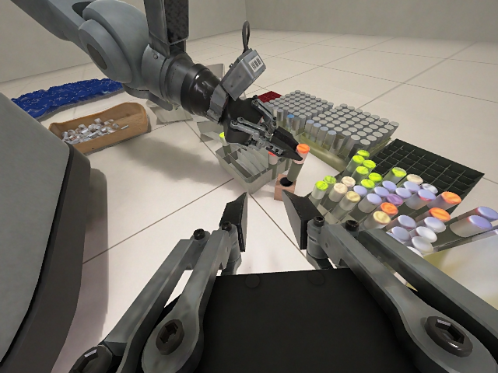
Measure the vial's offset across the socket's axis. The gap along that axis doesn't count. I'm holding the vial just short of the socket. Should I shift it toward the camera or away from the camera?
I should shift it toward the camera.

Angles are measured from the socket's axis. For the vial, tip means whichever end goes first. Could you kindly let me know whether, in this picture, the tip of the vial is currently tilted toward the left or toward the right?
The tip is tilted toward the left.

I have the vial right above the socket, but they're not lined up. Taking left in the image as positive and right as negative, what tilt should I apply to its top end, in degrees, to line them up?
6°

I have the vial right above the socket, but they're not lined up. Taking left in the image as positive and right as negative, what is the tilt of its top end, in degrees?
-6°

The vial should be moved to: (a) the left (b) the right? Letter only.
a
